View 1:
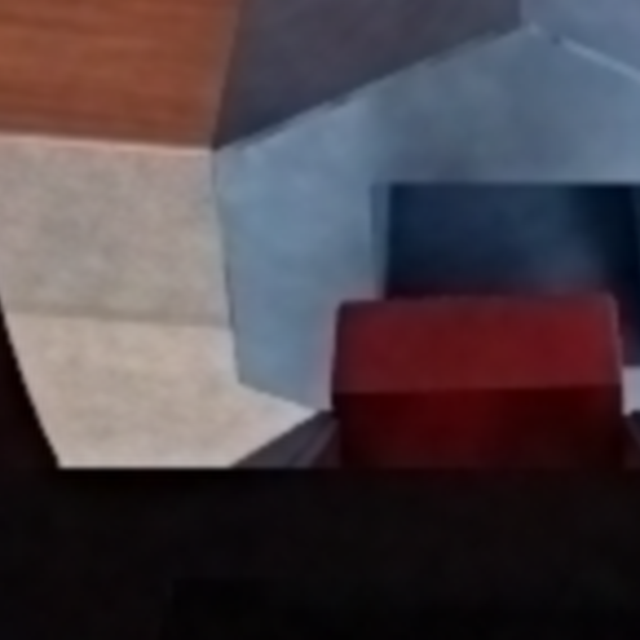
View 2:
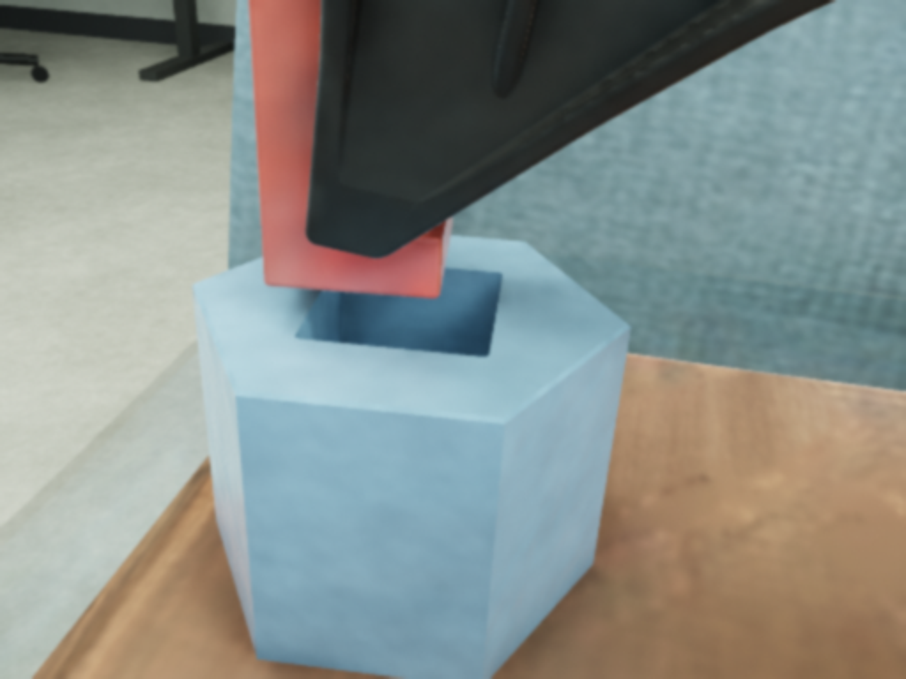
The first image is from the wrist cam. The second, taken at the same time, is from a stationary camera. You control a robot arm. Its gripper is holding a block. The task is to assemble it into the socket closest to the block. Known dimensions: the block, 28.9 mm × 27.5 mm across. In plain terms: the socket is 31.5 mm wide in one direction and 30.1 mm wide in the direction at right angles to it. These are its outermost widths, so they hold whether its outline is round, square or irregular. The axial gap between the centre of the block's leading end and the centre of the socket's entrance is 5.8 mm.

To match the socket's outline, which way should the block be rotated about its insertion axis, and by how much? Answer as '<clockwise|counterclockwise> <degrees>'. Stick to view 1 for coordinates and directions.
clockwise 3
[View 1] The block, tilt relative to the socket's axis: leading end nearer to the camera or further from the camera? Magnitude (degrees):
0 degrees
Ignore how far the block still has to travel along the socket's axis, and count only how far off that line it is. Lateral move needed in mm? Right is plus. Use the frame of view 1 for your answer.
4.1 mm
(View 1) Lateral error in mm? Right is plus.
-4.1 mm
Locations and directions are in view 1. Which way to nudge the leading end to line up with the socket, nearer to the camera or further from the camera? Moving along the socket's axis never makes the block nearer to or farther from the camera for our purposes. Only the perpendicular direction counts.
Nearer
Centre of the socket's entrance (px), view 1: (517, 279)
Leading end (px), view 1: (482, 378)
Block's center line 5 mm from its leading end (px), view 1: (482, 424)
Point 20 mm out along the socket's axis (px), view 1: (523, 469)
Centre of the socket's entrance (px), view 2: (407, 302)
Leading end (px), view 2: (365, 257)
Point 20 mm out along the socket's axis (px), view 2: (409, 188)
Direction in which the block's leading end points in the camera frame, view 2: [-0.05, 0.88, 0.48]
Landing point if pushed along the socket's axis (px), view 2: (365, 288)
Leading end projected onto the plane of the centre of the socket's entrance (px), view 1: (481, 326)
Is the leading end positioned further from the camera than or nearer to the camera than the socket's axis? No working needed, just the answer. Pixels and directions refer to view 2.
Further
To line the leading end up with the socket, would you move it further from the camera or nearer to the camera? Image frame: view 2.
Nearer
